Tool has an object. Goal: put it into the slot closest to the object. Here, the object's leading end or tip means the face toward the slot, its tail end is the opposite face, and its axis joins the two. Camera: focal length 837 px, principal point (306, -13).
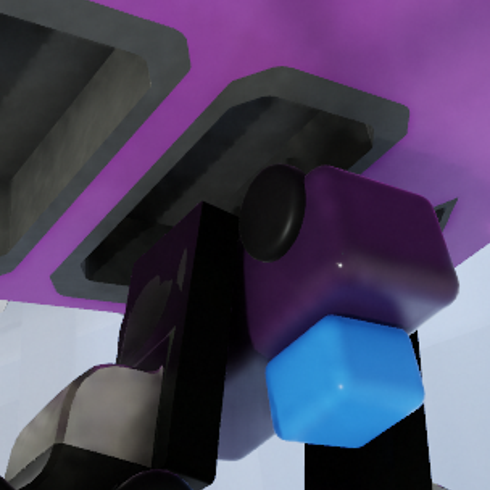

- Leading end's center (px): (263, 251)
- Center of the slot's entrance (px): (222, 207)
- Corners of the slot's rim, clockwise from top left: (248, 88), (391, 131), (203, 296), (66, 278)
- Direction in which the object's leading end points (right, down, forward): [-0.19, -0.65, 0.74]
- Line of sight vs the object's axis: 59°
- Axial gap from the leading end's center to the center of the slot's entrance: 10 mm
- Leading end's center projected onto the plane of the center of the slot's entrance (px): (254, 202)
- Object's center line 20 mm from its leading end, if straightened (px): (285, 372)
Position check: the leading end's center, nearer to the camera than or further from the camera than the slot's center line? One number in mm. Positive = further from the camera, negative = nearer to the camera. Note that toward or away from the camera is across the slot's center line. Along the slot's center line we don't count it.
0
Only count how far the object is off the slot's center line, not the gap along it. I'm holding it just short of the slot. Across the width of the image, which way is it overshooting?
To the right.
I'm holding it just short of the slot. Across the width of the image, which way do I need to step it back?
To the left.
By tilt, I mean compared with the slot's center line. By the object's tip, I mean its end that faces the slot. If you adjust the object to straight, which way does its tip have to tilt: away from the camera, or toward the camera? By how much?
Toward the camera, 4 degrees
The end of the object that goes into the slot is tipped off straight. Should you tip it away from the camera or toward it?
toward
